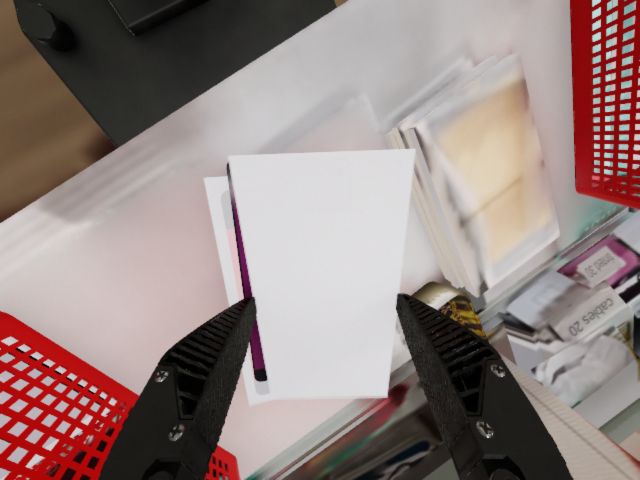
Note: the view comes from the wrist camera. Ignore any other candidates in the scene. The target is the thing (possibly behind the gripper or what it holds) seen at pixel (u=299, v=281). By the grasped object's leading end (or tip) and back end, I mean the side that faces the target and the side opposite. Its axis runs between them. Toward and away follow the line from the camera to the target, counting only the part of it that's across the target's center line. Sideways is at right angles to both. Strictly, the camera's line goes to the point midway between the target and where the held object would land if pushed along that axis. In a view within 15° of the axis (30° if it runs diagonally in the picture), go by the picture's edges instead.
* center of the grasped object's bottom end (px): [325, 302]
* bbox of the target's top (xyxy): [224, 156, 353, 383]
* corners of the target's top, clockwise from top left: [224, 157], [353, 156], [348, 362], [254, 383]
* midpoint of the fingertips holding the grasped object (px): [325, 283]
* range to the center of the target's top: 16.4 cm
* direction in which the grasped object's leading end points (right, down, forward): [0.01, -0.39, 0.92]
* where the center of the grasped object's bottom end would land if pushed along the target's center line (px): [317, 286]

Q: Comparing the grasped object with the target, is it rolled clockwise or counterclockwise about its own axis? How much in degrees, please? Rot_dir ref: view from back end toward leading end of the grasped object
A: counterclockwise, 1.6 degrees

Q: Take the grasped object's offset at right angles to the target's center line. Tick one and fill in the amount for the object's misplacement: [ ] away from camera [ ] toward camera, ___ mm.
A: Away from camera, 10 mm
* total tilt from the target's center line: 15.8 degrees
